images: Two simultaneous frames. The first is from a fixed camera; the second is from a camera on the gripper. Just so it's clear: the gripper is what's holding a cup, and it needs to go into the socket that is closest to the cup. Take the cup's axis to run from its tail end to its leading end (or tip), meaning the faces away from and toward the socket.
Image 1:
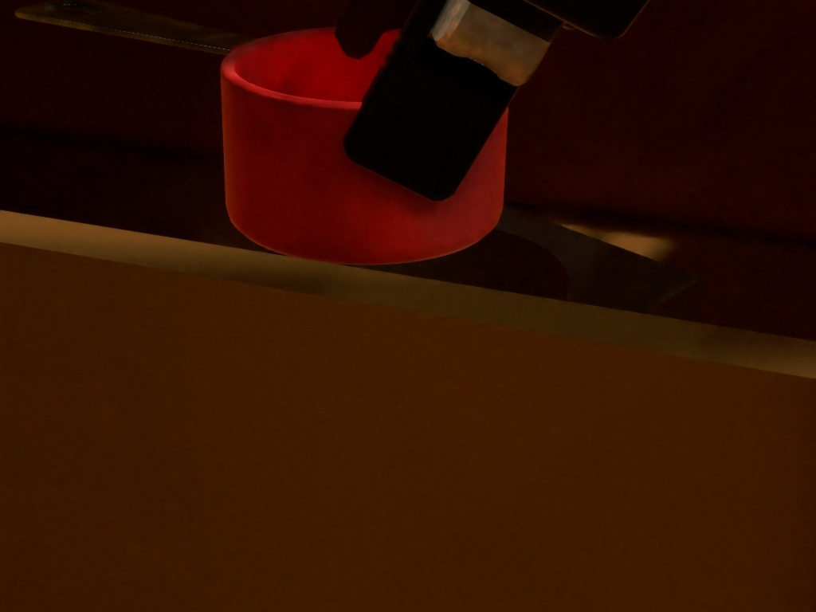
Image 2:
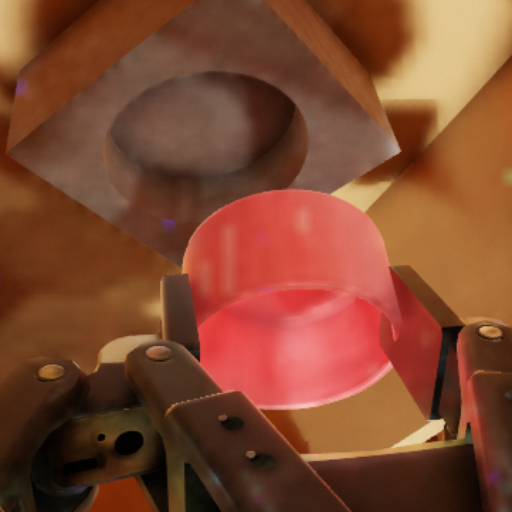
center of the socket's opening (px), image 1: (434, 283)
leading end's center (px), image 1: (364, 220)
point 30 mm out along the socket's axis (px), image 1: (430, 150)
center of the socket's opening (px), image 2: (206, 154)
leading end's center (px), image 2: (283, 256)
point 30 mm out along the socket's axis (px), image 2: (218, 240)
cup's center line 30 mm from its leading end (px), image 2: (292, 351)
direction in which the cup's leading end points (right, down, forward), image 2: [0.01, -0.69, 0.72]
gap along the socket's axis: 25 mm
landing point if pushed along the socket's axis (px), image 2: (269, 189)
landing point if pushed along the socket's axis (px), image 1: (370, 332)

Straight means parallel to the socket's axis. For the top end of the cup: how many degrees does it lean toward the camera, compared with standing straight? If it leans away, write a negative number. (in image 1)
-6°

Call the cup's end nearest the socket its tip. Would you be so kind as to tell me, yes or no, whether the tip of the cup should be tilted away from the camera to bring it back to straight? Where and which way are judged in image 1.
Yes

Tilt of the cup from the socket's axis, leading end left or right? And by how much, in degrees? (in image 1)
left, 3°

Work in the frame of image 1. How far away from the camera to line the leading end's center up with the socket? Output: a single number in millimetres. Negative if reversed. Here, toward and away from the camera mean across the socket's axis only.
19

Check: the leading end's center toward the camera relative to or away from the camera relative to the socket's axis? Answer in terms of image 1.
toward

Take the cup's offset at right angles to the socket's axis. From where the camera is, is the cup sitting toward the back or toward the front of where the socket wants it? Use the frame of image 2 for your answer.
back

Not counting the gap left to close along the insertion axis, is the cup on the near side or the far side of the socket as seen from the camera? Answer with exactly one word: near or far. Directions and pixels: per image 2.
far

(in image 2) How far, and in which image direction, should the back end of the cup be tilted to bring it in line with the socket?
5° to the right
